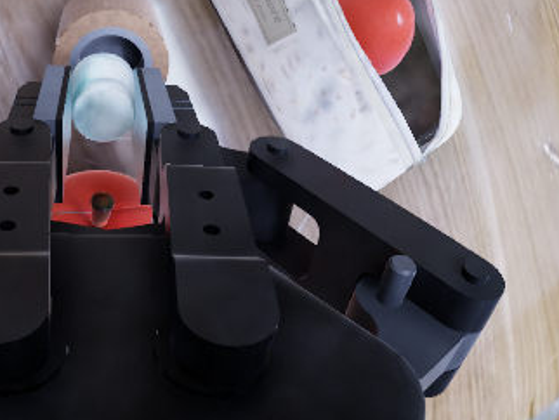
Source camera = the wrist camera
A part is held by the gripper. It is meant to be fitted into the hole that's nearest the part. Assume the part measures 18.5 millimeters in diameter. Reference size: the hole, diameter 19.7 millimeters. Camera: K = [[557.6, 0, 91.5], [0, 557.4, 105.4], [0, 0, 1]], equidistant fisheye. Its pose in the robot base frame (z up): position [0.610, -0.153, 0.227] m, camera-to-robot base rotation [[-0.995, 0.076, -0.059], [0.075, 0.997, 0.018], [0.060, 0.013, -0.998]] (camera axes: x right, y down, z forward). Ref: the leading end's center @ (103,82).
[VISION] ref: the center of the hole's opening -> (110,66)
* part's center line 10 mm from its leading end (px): (103,98)

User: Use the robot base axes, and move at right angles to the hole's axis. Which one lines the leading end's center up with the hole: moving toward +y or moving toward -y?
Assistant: -y

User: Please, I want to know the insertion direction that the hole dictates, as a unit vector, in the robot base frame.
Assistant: [-0.10, -0.44, -0.89]

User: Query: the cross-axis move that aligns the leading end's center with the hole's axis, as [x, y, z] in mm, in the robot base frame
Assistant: [-2.4, -2.6, 1.6]

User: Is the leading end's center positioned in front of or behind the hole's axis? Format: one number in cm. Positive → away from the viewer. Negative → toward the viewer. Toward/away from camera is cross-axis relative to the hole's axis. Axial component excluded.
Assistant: +0.31
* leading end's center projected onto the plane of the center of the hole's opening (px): (103,76)
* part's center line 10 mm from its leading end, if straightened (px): (103,98)
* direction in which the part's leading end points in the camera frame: [0.01, -0.46, 0.89]
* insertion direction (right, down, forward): [0.02, -0.46, 0.89]

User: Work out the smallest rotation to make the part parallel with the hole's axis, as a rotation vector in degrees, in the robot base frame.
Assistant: [0, 0, 0]

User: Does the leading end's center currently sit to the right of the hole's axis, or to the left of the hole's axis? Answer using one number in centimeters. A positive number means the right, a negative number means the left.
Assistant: -0.24

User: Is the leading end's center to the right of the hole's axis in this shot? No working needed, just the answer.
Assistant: no
